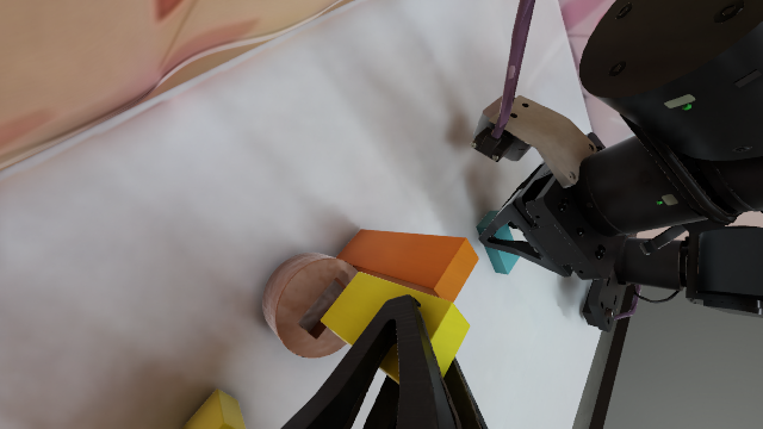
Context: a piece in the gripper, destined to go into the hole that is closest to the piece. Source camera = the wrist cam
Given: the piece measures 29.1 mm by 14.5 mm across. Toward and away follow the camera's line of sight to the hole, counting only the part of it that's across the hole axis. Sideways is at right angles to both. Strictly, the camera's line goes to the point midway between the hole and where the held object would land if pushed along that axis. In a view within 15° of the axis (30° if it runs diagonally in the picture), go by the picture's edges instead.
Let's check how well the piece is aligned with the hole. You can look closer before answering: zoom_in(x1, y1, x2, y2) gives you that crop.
zoom_in(220, 169, 480, 429)
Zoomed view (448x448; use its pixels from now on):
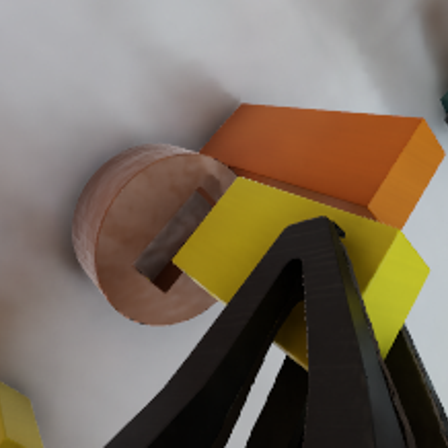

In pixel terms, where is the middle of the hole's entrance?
[183, 238]

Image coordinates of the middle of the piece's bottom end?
[221, 230]

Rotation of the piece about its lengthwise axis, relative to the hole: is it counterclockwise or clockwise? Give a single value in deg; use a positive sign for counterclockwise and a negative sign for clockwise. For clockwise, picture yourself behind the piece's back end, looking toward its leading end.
1

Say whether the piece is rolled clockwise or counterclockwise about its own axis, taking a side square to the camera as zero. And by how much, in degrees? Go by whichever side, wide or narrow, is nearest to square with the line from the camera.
clockwise, 13 degrees

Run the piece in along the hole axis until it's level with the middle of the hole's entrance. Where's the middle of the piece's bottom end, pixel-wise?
[193, 216]

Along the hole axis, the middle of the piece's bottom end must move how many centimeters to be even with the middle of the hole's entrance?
1.8 cm

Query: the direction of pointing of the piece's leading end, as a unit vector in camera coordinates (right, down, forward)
[-0.59, -0.01, 0.81]

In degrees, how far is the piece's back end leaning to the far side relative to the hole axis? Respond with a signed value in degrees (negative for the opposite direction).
1

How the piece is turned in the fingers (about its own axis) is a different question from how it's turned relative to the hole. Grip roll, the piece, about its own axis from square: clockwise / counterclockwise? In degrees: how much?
0 degrees

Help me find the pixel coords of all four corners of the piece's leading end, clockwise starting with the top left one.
[238, 175], [266, 205], [204, 289], [170, 260]

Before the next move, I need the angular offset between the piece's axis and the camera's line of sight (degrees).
34 degrees

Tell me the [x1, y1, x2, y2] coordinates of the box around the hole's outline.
[131, 185, 228, 294]
